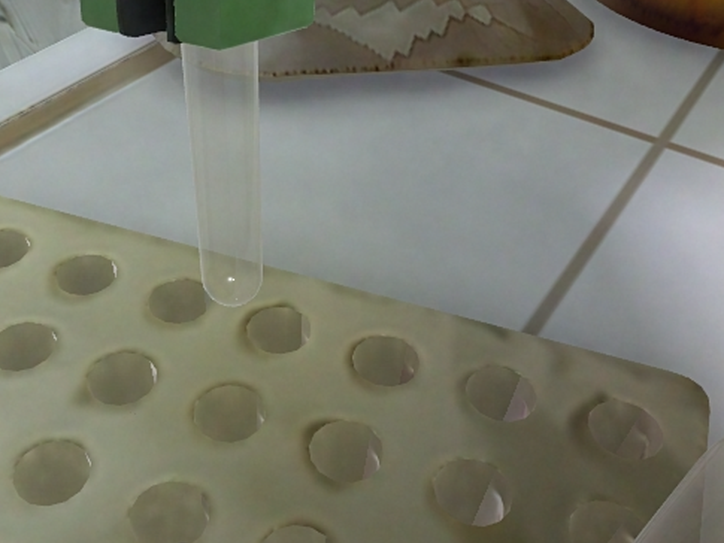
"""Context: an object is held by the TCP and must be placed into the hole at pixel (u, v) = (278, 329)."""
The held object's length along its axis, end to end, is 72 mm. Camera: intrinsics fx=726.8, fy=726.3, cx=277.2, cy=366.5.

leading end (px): [233, 300]
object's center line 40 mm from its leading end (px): [221, 89]
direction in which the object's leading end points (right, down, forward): [0.01, 0.75, 0.66]
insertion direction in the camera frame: [-0.01, 0.65, 0.76]
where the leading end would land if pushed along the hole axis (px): [234, 312]
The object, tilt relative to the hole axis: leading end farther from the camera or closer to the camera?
closer
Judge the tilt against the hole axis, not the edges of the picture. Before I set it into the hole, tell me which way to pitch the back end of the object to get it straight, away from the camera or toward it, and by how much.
Toward the camera by 8°
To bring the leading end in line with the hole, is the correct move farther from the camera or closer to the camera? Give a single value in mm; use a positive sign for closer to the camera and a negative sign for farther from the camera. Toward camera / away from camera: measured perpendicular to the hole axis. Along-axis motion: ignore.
4.7
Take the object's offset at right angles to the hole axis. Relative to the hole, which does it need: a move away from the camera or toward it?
toward
